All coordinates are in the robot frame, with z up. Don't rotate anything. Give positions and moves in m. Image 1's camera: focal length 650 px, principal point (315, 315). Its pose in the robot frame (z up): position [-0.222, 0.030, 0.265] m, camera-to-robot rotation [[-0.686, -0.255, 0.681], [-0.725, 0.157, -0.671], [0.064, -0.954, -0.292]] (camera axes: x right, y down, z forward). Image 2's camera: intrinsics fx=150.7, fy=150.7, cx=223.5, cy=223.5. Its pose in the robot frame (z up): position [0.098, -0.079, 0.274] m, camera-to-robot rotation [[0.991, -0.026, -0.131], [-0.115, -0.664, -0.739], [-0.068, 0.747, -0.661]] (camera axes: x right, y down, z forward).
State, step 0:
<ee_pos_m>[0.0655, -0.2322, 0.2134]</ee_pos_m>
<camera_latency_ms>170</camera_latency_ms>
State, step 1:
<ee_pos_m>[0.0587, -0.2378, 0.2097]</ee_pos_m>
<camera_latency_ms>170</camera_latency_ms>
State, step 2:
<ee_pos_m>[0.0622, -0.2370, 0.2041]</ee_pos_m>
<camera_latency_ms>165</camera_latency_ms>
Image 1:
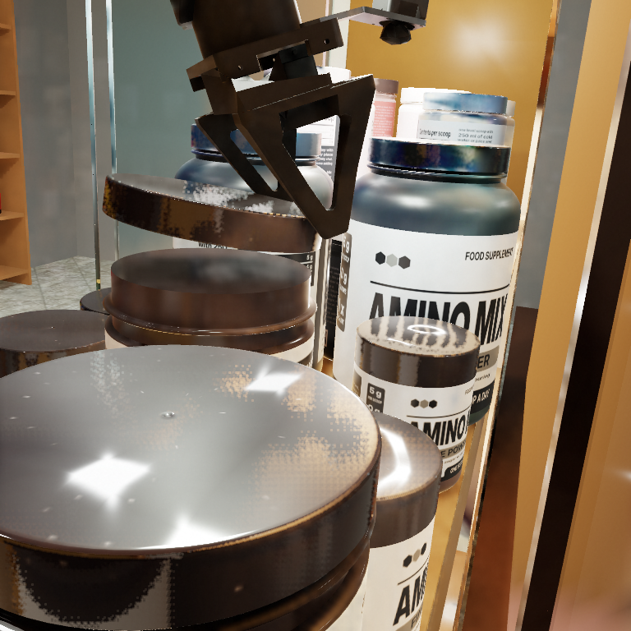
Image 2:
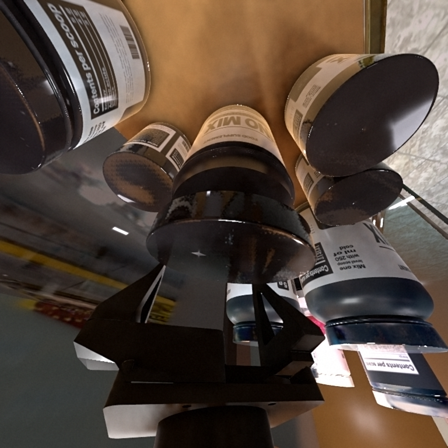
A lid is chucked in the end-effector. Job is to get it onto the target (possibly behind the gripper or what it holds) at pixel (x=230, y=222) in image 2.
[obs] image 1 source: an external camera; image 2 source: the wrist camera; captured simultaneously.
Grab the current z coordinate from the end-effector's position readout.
0.2041 m
